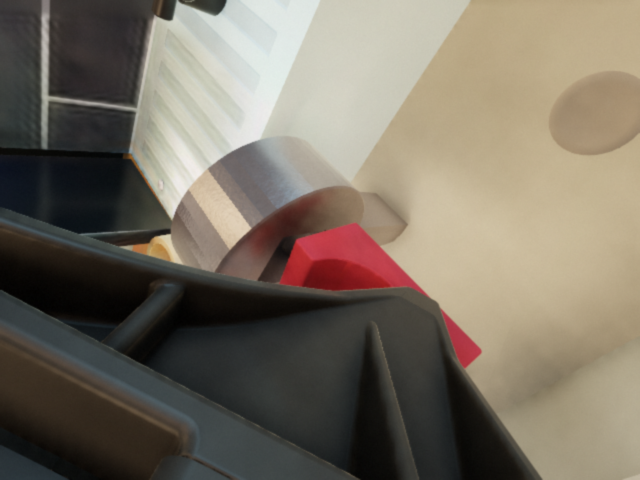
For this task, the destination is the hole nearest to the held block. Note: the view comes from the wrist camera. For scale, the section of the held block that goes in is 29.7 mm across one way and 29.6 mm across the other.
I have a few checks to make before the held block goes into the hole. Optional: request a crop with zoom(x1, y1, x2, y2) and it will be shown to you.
zoom(210, 140, 380, 310)
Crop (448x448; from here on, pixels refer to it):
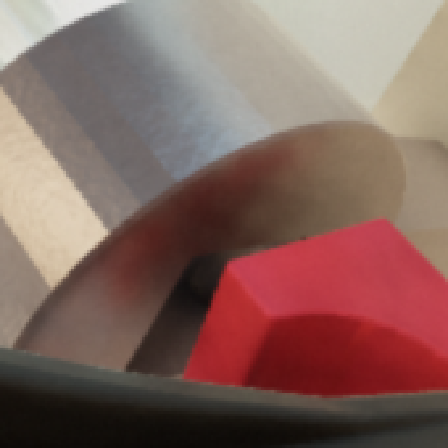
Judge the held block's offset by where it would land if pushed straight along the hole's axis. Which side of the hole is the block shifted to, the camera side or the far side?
The camera side, 9.1 mm.
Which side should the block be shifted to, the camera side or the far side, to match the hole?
The far side, 9.1 mm.
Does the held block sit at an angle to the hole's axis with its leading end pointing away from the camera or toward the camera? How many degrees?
4 degrees away
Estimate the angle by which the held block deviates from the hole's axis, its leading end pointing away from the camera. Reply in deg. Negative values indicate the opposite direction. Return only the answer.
+4
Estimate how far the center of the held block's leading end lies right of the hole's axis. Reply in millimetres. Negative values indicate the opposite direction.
+6.9
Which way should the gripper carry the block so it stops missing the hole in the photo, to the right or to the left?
It should carry it to the left.
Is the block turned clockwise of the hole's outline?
No.
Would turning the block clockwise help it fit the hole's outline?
Yes.
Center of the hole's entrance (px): [221, 312]
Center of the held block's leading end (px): [277, 308]
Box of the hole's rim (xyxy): [109, 234, 329, 395]
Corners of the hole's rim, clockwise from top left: [192, 256], [329, 234], [243, 355], [109, 395]
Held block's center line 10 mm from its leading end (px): [318, 358]
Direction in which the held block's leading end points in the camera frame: [-0.58, -0.68, 0.45]
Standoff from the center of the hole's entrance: 8.8 mm
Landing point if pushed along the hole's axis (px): [242, 265]
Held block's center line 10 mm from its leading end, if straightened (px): [318, 360]
